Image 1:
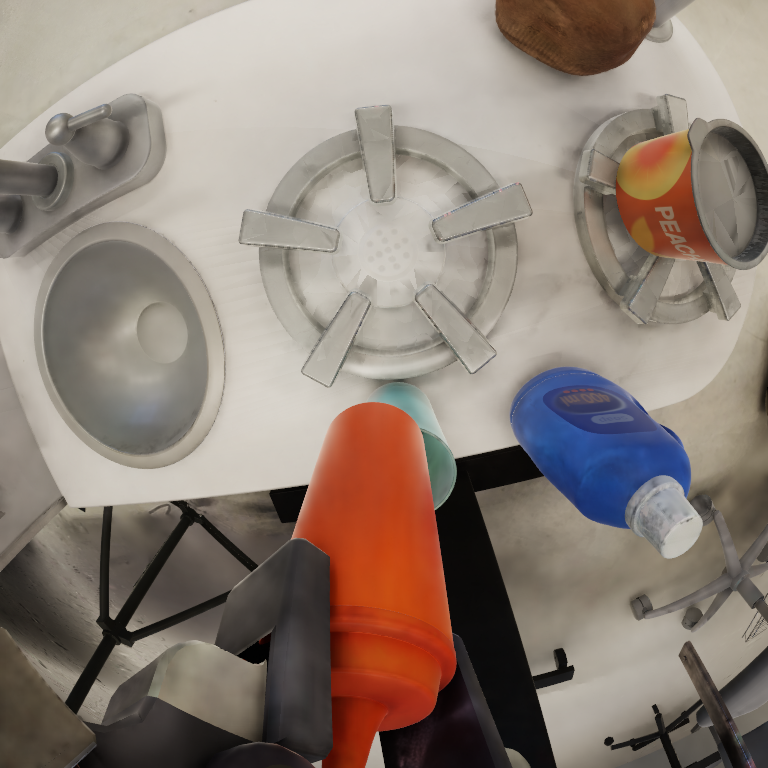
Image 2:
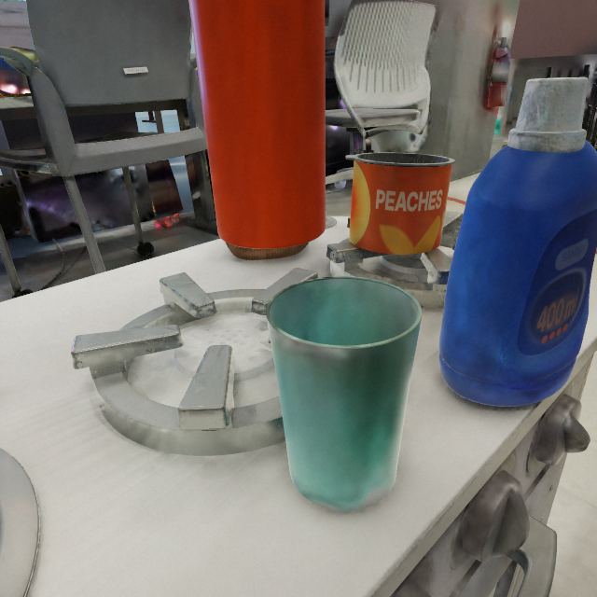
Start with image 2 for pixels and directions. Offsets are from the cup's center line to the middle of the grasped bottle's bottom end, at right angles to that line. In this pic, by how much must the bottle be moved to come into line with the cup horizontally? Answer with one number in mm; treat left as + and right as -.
-21.1 mm

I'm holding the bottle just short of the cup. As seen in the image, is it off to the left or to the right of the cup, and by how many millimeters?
To the left, 21.1 mm

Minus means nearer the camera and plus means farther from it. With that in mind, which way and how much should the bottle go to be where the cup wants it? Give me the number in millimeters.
-15.9 mm

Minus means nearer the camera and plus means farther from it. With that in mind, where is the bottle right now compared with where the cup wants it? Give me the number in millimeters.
+15.9 mm
